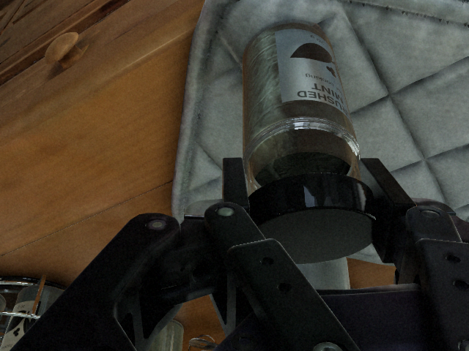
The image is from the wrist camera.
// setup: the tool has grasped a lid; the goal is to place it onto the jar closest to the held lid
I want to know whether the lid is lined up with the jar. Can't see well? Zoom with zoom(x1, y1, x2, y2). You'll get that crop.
zoom(170, 90, 410, 330)
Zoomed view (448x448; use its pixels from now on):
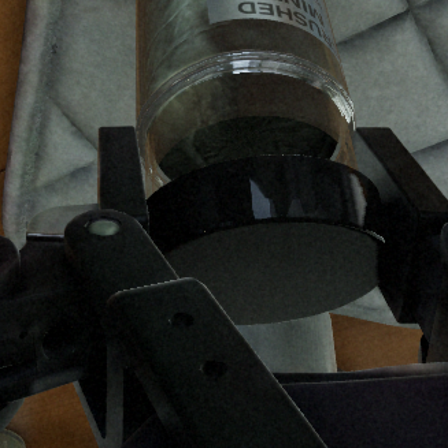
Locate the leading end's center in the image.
(255, 219)
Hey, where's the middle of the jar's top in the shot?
(250, 187)
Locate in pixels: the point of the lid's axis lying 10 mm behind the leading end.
(262, 268)
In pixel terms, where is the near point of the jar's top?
(241, 111)
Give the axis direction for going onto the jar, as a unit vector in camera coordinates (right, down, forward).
[0.01, -0.73, 0.69]
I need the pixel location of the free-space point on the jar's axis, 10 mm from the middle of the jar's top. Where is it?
(256, 228)
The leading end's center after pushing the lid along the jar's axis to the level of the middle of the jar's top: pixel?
(252, 190)
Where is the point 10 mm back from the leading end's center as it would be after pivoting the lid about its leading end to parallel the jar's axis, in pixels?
(261, 262)
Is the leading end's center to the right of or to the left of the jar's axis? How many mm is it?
right, 0.1 mm
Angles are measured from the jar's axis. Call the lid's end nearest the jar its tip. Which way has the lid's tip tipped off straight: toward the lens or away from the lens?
Toward the lens, by 11°.
